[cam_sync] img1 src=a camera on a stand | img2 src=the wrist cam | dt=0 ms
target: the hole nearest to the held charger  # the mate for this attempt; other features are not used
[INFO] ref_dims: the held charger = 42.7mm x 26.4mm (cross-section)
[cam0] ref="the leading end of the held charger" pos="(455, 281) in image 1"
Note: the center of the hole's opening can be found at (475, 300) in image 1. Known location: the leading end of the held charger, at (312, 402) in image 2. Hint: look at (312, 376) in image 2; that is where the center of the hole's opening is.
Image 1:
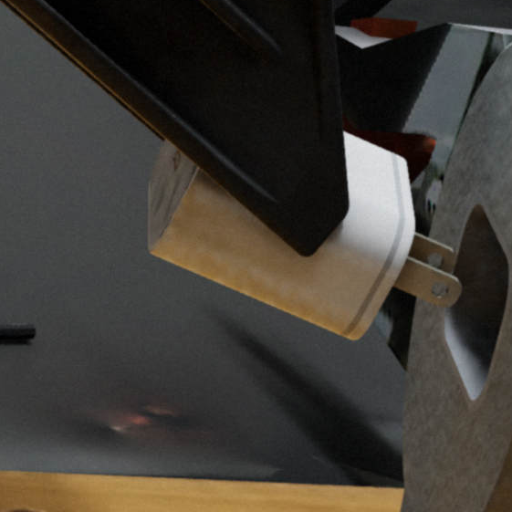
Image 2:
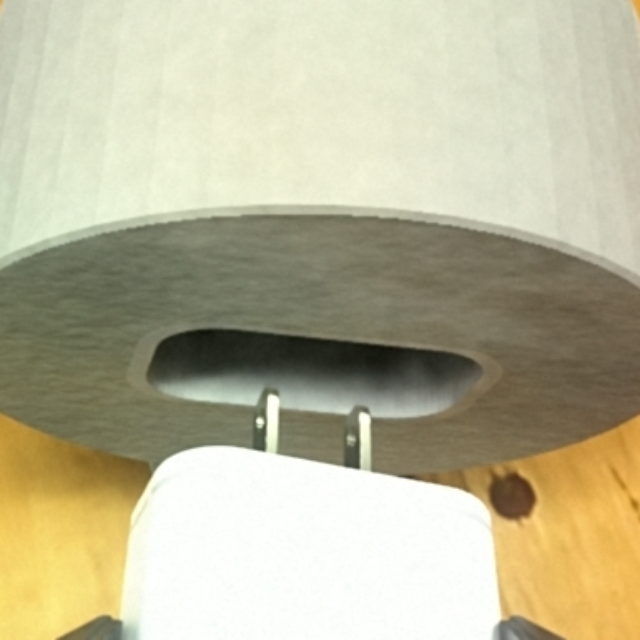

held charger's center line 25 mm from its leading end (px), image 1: (337, 229)
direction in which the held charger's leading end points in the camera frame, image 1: [0.90, 0.39, 0.18]
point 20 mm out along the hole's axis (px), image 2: (309, 530)
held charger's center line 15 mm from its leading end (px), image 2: (311, 510)
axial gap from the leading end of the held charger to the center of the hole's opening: 4.5 mm
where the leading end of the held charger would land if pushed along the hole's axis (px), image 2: (312, 369)
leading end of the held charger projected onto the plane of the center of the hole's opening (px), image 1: (478, 285)

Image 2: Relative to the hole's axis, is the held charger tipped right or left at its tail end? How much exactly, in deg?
1 degree right

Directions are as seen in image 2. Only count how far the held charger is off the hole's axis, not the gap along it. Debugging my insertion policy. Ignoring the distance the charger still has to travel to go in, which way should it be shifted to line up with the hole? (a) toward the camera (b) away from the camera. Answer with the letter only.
b

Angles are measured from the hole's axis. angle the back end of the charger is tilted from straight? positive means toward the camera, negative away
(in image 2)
+13°

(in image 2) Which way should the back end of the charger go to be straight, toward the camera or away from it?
Away from the camera, by 13°.

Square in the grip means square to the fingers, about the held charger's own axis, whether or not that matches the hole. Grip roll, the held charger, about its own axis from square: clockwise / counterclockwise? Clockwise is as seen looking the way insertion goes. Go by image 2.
clockwise

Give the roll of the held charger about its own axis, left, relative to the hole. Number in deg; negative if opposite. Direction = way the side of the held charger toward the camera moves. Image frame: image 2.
-6

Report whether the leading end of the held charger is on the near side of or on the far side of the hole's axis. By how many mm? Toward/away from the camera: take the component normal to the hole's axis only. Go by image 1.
0.3 mm to the near side
